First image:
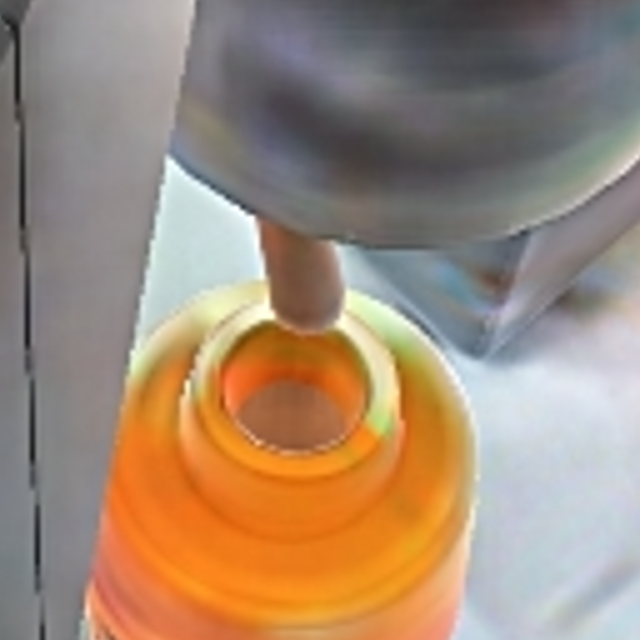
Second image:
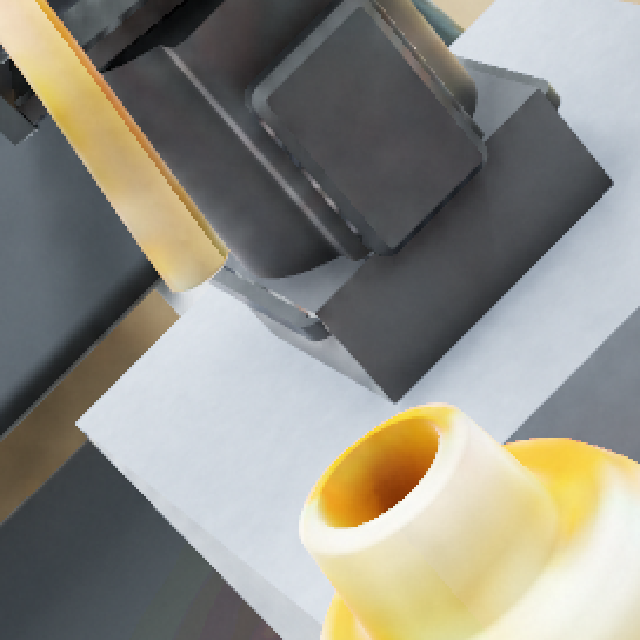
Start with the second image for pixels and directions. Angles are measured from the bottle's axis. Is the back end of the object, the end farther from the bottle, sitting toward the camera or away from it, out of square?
Away from it

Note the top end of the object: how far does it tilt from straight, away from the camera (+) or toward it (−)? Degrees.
9°

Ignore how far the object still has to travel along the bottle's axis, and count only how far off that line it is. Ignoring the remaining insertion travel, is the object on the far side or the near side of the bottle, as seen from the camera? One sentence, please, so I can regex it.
It is on the far side.

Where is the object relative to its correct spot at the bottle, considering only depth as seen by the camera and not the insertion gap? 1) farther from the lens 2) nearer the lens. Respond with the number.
1

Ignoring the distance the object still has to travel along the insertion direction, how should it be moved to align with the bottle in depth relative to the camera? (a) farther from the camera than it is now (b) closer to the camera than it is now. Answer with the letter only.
b
